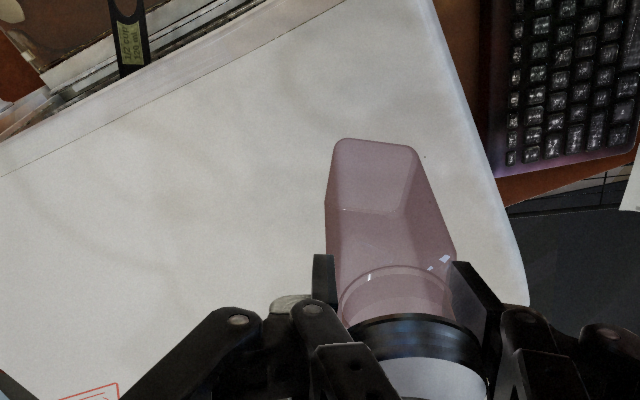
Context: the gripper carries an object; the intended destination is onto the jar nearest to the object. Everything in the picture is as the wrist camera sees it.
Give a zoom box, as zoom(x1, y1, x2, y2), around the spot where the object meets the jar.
zoom(260, 150, 510, 400)
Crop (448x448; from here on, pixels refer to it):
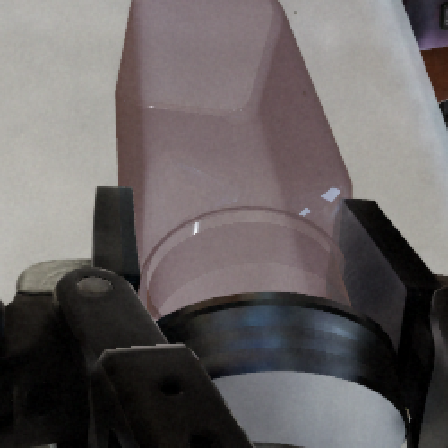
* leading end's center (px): (256,370)
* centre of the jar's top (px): (253,340)
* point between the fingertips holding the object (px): (227,241)
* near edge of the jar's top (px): (242,264)
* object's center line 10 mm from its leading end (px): (263,429)
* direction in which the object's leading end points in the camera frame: [0.03, -0.67, 0.74]
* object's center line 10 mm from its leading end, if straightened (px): (264,423)
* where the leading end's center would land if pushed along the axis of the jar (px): (247,309)
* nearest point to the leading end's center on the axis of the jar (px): (262,401)

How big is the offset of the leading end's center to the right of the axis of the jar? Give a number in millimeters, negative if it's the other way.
-0.1

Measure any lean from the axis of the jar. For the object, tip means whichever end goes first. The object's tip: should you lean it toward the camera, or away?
away

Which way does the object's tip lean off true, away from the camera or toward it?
Toward

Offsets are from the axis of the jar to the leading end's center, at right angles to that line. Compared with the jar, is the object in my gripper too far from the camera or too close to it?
It's too close to the camera.

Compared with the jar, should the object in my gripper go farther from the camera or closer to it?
It should go farther from the camera.
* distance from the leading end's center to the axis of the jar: 7.8 mm
